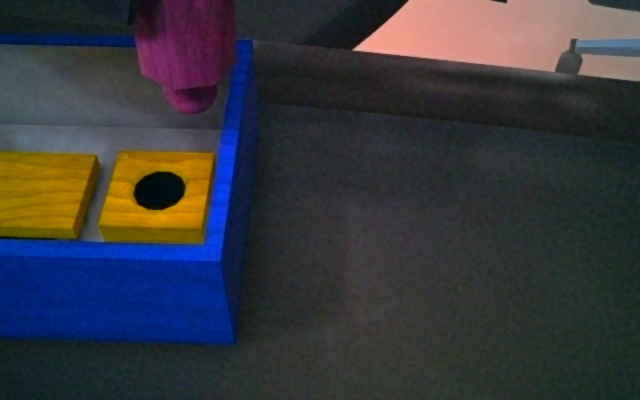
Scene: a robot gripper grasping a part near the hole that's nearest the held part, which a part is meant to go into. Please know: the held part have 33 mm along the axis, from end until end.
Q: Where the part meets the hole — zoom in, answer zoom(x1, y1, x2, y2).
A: zoom(30, 0, 380, 350)
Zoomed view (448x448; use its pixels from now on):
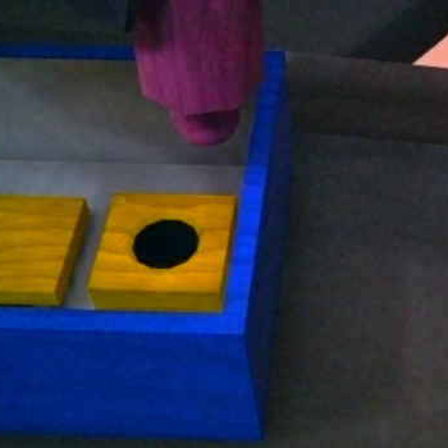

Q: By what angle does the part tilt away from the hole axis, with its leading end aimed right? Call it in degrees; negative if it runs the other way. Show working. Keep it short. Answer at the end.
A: Leading end at [207, 129]
20 mm back along its center line: [195, 21]
If it were straight, that would be at [188, 18]
The difference has a component of 5.8 px right
At about 7.5 px/mm, that's 5.8 / 7.5 = 0.8 mm
Its rear end leans asin(0.8 / 20) = 2° that way, so its leading end points left
Answer: -2

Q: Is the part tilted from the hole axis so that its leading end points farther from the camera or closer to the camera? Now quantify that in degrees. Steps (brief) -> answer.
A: If it were straight, the part would be seen about 49° from end-on
It's seen about 46° from end-on
Its rear end leans 49 - 46 = 3° closer to the camera, so its leading end points farther from the camera
Answer: farther, 3°

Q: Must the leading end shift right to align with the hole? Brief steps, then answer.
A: Leading end at [207, 129], hole at [164, 239]
Gap along the axis ≈ 24.4 mm
Pushed straight in, it lands at [226, 234]
Its miss has a component of 61.0 px right
Scale that way ≈ 5.9 px/mm
Offset = 61.0 / 5.9 = 10.3 mm
Answer: no
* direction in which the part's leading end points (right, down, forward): [-0.06, 0.61, 0.79]
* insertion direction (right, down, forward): [-0.01, 0.64, 0.77]
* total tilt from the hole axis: 4°
